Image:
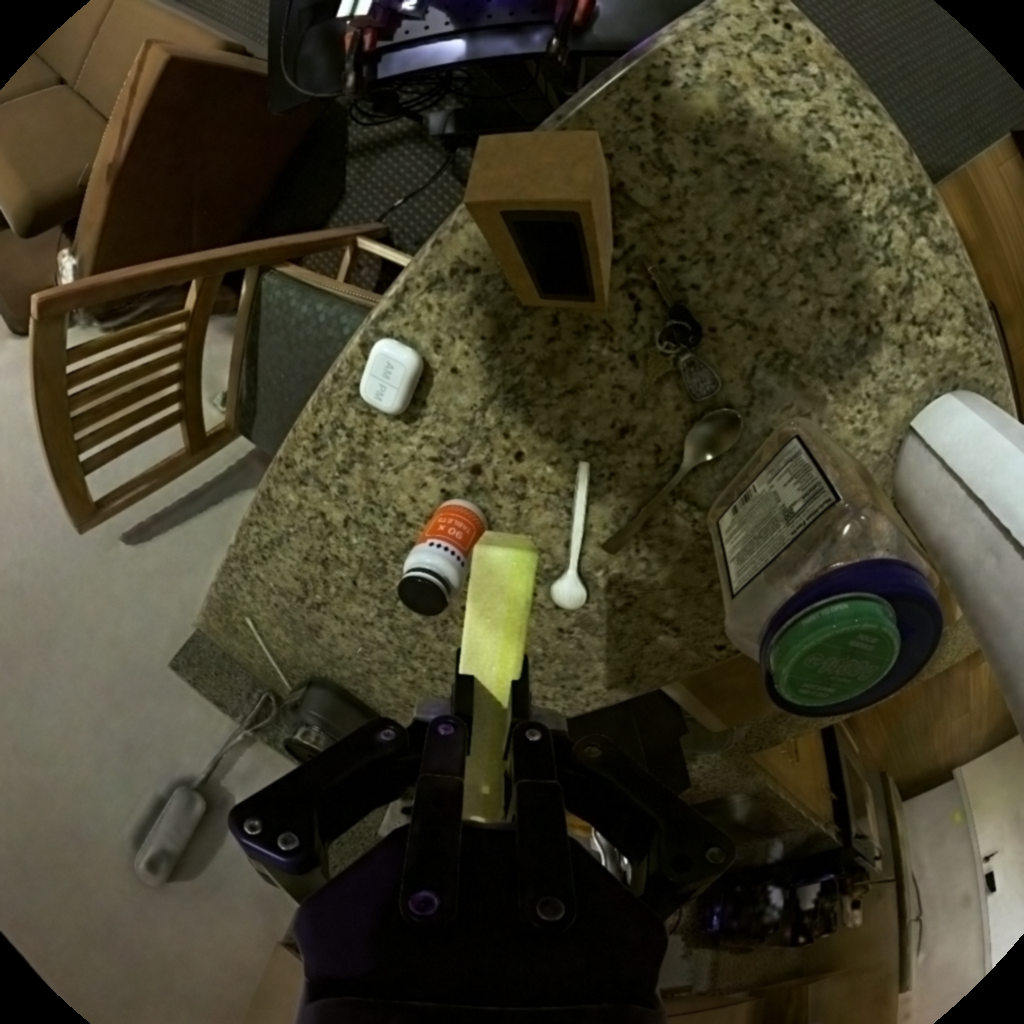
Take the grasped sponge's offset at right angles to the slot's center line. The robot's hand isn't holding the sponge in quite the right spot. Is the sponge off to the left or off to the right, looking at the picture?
It's off to the left.
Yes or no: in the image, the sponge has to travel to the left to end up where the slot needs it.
No
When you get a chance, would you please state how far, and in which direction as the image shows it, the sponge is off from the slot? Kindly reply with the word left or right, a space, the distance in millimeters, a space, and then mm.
left 4.9 mm
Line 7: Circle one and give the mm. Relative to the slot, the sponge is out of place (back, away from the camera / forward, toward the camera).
Forward, toward the camera, 11.4 mm
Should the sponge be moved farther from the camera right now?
Yes
